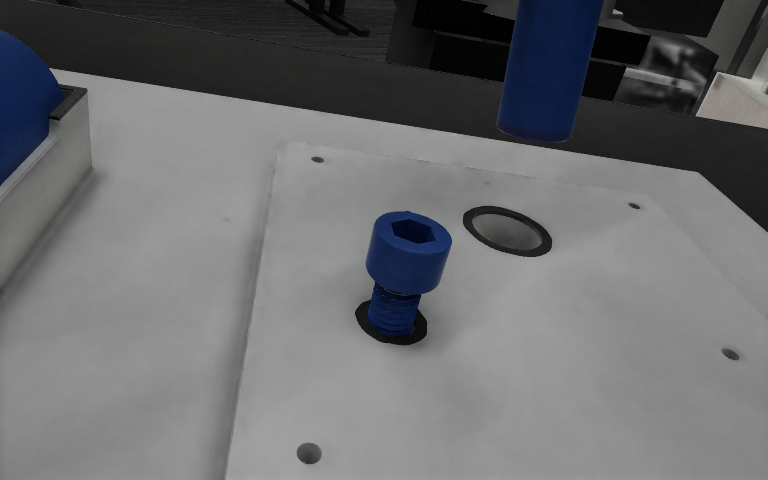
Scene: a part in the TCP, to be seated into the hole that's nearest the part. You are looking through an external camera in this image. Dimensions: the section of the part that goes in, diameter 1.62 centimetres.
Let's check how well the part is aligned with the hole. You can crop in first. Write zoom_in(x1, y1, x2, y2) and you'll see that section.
zoom_in(320, 0, 670, 350)
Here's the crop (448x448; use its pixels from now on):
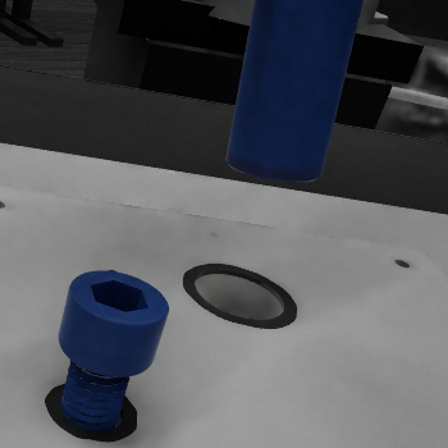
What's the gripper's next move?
Tilt the part's top 7° to the right and 4° nearer to the camera, pivoting on its leading end. Move the part 1.8 mm to the right. Then guide it straight in.
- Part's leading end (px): [272, 169]
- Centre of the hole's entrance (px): [239, 293]
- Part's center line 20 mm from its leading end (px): [298, 46]
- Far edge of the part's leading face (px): [277, 158]
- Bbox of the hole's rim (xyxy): [195, 270, 284, 319]
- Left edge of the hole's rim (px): [195, 278]
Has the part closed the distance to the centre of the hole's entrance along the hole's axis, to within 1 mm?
No
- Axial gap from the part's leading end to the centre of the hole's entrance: 24.7 mm
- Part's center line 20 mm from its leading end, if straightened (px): [314, 51]
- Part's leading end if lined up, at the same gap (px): [283, 171]
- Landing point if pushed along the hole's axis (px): [229, 291]
